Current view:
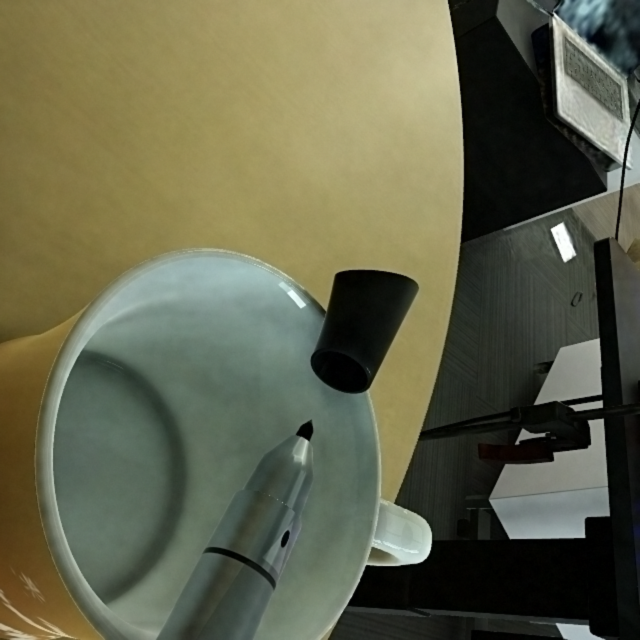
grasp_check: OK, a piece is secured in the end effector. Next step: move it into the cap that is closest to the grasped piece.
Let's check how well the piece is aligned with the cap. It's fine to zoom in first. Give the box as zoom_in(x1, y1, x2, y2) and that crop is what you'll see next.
zoom_in(200, 290, 480, 570)
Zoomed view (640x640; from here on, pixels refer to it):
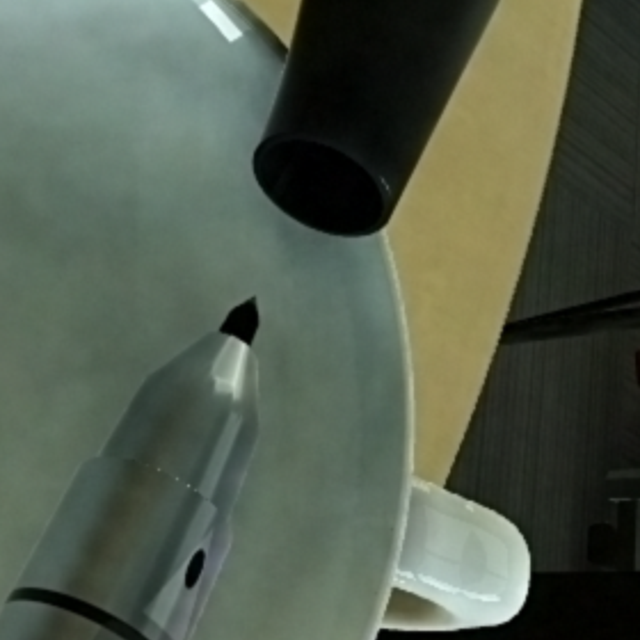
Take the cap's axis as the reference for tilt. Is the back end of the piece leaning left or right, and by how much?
Right, 2°
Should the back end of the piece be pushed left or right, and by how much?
Left, 2°
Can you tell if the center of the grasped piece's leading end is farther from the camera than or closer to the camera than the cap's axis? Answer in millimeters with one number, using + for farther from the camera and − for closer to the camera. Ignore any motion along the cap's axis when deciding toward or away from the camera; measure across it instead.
-1.6
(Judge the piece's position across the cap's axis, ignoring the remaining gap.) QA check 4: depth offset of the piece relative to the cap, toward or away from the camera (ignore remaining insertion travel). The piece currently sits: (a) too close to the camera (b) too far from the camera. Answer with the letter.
a
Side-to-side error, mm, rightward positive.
-0.8 mm
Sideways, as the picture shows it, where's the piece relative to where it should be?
Too far left
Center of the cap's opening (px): (321, 186)
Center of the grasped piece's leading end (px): (256, 294)
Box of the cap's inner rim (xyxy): [261, 139, 383, 232]
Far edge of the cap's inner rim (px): (303, 220)
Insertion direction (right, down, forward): [0.39, -0.66, 0.64]
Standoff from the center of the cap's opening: 16.6 mm
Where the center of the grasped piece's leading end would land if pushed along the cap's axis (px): (318, 175)
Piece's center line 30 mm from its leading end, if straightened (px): (115, 563)
